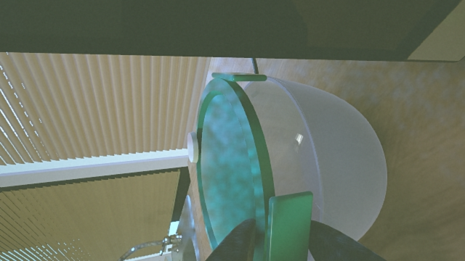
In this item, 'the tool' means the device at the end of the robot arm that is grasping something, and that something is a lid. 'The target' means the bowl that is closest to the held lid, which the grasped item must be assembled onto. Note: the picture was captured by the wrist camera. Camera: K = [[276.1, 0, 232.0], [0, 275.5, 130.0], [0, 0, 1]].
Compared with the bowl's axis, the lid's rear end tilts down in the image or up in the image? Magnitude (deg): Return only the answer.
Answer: 0°
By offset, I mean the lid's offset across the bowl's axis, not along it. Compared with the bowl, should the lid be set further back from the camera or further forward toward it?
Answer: Further forward
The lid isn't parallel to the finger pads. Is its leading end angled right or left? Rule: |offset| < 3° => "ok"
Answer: Right
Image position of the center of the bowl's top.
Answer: [261, 173]
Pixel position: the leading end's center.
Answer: [249, 176]
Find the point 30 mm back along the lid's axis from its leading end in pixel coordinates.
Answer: [210, 181]
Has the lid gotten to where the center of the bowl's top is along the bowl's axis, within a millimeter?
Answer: No
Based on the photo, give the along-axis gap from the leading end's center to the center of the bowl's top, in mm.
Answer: 6.1 mm
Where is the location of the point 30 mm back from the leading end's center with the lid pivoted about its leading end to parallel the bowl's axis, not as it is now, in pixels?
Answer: [210, 181]
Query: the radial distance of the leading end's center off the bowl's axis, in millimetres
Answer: 7.2 mm
